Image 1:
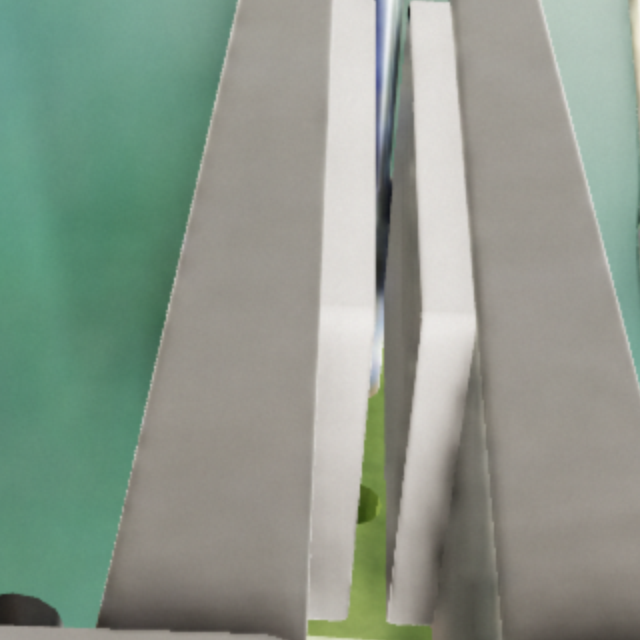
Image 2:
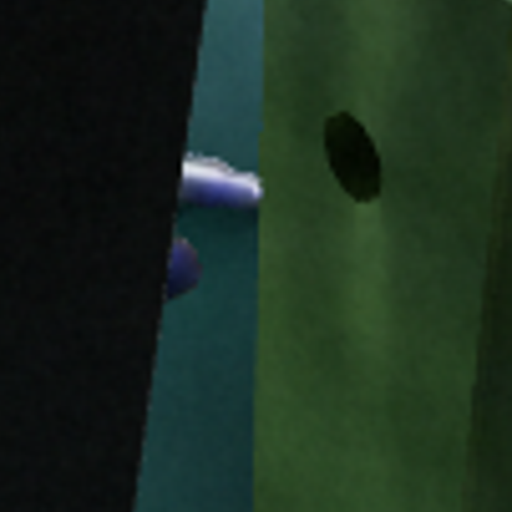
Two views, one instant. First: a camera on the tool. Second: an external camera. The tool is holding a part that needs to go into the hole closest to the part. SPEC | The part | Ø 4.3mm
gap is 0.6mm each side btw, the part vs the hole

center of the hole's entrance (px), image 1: (351, 503)
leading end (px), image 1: (361, 390)
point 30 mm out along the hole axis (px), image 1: (397, 220)
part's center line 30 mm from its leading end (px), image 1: (382, 88)
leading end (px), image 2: (187, 260)
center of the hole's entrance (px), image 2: (352, 157)
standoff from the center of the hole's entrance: 11 mm
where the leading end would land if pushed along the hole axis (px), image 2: (357, 189)
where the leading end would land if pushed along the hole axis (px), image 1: (345, 488)
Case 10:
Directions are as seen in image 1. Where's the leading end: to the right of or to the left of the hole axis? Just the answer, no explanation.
left
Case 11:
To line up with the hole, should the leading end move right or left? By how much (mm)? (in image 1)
right, 1 mm
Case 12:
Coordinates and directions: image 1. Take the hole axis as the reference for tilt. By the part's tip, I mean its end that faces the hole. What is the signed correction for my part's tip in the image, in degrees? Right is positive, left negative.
-3.9°
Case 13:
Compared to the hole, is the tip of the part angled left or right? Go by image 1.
Right.
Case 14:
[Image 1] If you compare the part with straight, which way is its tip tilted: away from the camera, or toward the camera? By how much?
Away from the camera, 2.5 degrees
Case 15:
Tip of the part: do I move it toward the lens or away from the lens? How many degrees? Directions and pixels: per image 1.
Toward the lens, 2.5°
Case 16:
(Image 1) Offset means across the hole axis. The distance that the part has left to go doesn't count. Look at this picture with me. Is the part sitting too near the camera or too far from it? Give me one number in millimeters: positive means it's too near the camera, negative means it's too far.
-2 mm
